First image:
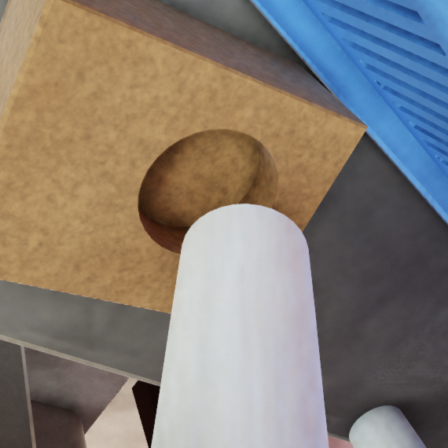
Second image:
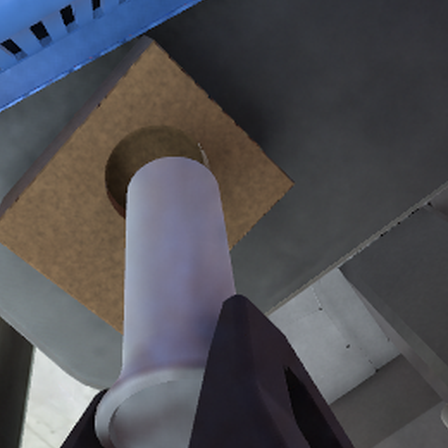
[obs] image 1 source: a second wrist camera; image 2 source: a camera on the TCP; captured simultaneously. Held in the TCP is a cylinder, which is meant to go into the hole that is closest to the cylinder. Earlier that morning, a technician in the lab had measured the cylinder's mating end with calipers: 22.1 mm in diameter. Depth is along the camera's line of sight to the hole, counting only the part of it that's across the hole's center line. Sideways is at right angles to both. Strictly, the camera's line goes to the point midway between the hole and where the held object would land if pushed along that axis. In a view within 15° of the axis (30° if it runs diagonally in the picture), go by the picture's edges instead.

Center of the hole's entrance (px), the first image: (210, 195)
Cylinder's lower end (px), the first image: (244, 254)
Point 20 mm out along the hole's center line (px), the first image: (245, 256)
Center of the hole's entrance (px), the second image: (158, 179)
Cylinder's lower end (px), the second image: (173, 194)
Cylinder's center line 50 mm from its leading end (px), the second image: (184, 354)
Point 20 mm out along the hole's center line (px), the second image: (166, 200)
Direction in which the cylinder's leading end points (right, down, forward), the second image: [-0.06, -0.70, 0.71]
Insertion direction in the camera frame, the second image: [-0.14, -0.41, 0.90]
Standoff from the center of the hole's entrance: 17.2 mm
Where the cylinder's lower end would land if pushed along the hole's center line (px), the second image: (165, 177)
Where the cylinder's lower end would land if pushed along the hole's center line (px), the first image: (214, 202)

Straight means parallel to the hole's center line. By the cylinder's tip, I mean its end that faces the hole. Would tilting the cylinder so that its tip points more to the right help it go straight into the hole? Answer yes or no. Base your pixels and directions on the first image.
no

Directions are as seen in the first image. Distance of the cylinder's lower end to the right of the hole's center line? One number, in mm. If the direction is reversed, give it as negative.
0.1

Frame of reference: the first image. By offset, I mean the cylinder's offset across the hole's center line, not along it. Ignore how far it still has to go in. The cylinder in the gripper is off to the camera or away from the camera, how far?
Away from the camera, 2.1 mm.

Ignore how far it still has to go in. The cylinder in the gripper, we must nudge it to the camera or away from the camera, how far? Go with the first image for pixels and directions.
To the camera, 2.1 mm.
